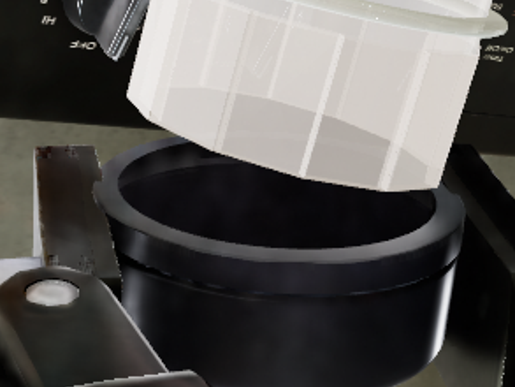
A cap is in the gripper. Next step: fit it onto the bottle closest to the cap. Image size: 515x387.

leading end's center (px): [274, 186]
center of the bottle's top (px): [283, 132]
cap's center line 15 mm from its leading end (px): [267, 306]
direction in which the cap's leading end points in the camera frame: [0.00, -0.95, -0.32]
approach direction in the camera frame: [0.21, -0.94, -0.26]
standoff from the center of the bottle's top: 6 mm
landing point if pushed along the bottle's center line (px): [289, 133]
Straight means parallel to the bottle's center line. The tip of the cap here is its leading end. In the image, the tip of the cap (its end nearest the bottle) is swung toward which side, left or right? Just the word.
left
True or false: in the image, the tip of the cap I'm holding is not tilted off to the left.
False
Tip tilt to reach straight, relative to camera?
6° away from the camera.
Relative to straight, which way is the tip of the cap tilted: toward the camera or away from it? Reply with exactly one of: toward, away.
toward
